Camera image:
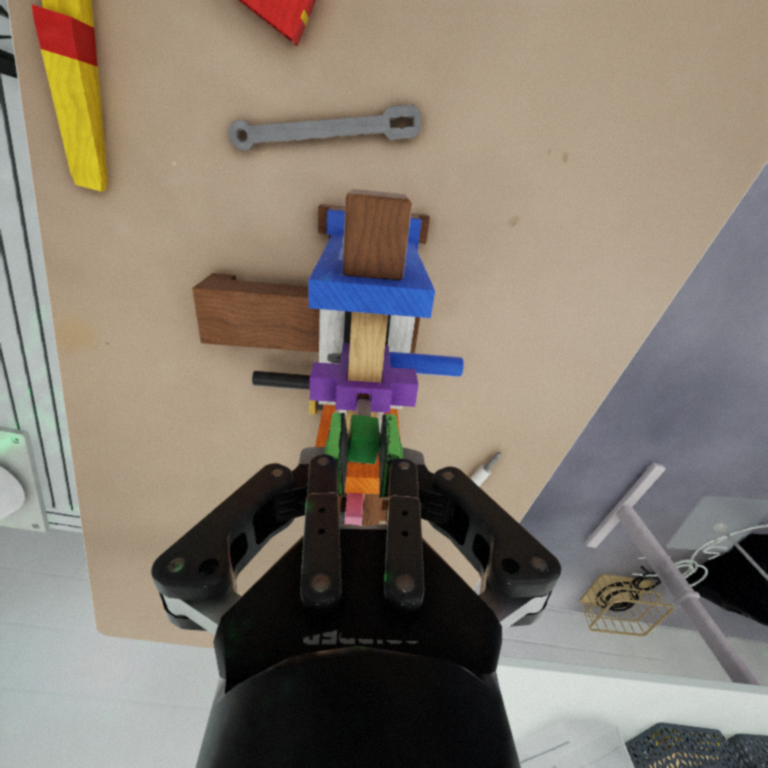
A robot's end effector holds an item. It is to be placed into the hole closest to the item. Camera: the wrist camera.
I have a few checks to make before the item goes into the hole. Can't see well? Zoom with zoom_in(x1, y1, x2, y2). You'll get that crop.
zoom_in(320, 360, 420, 460)
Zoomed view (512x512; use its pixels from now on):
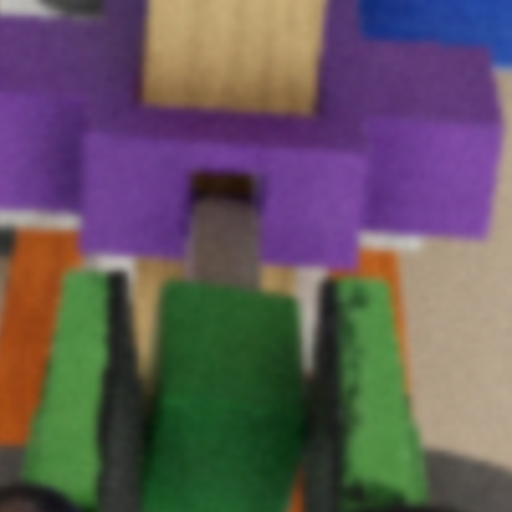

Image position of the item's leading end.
[221, 215]

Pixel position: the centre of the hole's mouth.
[222, 205]

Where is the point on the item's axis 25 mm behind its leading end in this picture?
[221, 325]

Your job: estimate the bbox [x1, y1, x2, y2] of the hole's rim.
[183, 171, 261, 238]

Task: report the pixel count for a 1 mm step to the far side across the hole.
6.6

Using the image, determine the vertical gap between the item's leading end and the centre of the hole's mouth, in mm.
5.5

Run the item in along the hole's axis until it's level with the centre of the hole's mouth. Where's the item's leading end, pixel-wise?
[222, 191]

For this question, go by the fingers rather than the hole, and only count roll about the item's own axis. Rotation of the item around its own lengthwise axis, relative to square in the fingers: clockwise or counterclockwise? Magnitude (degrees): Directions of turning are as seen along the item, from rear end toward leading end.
7 degrees clockwise

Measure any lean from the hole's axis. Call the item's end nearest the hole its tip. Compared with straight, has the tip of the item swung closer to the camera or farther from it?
farther

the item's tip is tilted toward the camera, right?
no

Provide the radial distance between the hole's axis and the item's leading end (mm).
2.1
